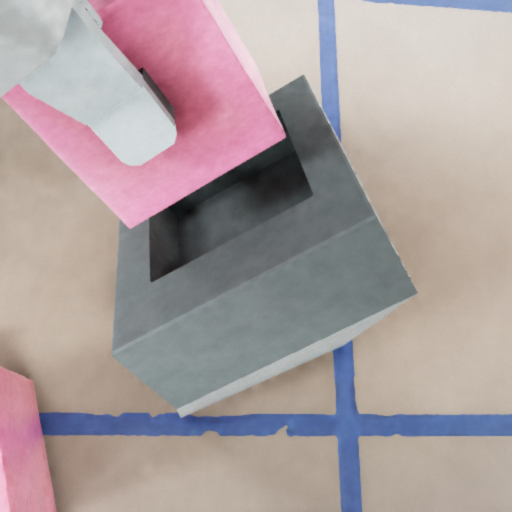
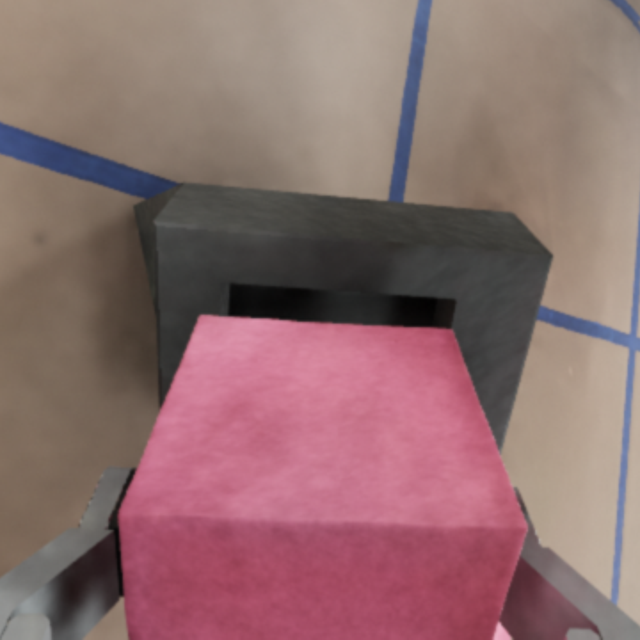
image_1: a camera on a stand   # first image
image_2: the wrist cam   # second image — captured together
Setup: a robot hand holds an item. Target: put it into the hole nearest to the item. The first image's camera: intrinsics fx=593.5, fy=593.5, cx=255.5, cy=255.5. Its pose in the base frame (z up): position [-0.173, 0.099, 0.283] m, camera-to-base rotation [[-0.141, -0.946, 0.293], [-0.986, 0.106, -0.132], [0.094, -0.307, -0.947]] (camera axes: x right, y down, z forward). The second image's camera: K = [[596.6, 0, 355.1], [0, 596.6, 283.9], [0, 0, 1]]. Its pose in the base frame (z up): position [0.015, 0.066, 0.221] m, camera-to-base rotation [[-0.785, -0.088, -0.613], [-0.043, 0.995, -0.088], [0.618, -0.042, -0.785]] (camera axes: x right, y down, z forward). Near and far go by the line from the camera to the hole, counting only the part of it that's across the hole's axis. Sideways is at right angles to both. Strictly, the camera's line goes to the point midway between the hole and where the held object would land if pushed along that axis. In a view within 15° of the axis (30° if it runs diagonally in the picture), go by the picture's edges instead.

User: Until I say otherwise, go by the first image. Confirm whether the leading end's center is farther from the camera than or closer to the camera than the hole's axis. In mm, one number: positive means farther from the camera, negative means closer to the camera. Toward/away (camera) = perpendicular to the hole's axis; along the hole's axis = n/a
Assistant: +2.2
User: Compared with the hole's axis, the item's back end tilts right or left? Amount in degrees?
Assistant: left, 1°
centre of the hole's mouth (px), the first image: [219, 189]
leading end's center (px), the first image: [198, 140]
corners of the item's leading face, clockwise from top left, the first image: [131, 143], [257, 62], [287, 138], [130, 232]
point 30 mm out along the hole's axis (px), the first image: [172, 127]
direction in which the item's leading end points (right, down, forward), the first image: [0.50, 0.61, 0.61]
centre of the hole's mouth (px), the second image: [327, 390]
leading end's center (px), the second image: [316, 422]
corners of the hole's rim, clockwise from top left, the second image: [216, 280], [456, 299], [420, 482], [213, 472]
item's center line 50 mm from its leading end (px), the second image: [315, 609]
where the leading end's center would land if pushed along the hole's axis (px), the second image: [317, 379]
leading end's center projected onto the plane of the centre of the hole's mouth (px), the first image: [227, 179]
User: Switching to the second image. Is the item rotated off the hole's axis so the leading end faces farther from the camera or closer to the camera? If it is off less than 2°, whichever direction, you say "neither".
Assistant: neither
